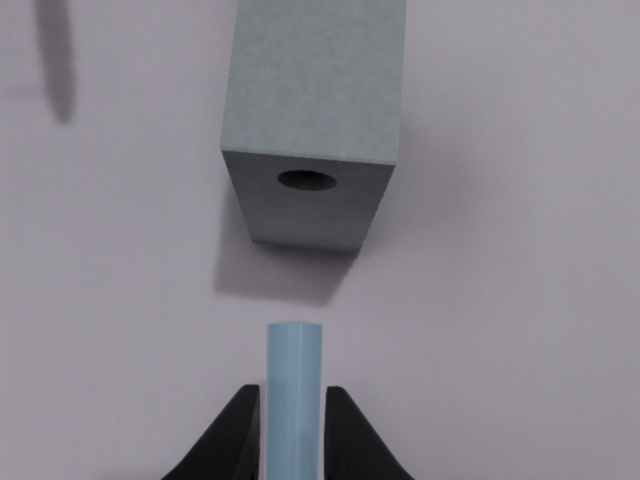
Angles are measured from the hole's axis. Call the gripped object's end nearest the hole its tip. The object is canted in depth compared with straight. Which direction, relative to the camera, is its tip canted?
Toward the camera
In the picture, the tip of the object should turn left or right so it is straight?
right
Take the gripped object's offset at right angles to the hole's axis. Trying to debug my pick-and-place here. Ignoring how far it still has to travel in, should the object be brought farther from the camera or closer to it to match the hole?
Closer
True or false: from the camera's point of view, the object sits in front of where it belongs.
False
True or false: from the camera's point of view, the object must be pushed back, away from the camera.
False
